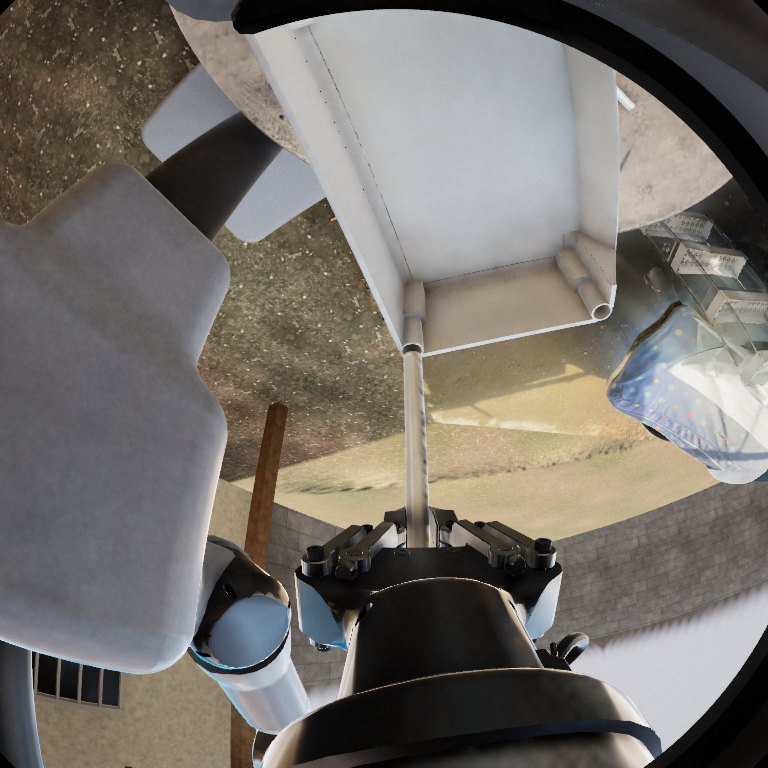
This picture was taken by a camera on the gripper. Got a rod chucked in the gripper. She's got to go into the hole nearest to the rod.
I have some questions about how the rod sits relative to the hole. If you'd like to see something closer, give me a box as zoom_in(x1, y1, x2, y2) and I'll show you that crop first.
zoom_in(370, 320, 470, 420)
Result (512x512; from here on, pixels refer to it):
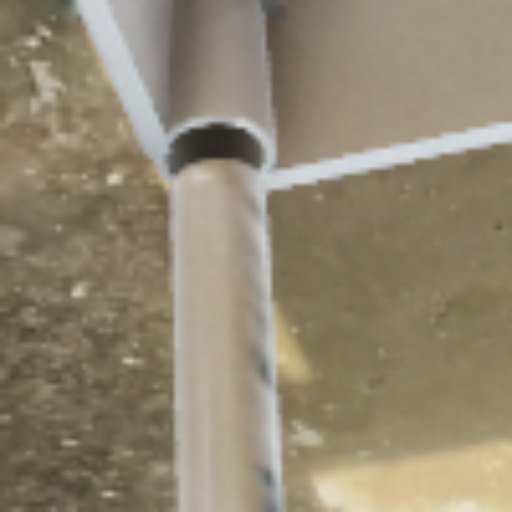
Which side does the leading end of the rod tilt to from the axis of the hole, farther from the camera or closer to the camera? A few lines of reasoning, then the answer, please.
If it were straight, the rod would be seen about 49° from end-on
It's seen about 52° from end-on
Its rear end leans 52 - 49 = 3° farther from the camera, so its leading end points closer to the camera
=> Closer
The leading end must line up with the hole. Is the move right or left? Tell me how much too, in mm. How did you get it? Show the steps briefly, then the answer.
Leading end at (217, 187), hole at (215, 157)
Gap along the axis ≈ 2.6 mm
Pushed straight in, it lands at (217, 174)
Its miss has a component of 0.8 px right
Scale that way ≈ 6.59 px/mm
Offset = 0.8 / 6.59 = 0.1 mm
=> Left, 0.1 mm
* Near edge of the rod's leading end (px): (216, 157)
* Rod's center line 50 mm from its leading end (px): (229, 477)
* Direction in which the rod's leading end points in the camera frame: [0.01, -0.83, 0.55]
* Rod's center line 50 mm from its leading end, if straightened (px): (233, 464)
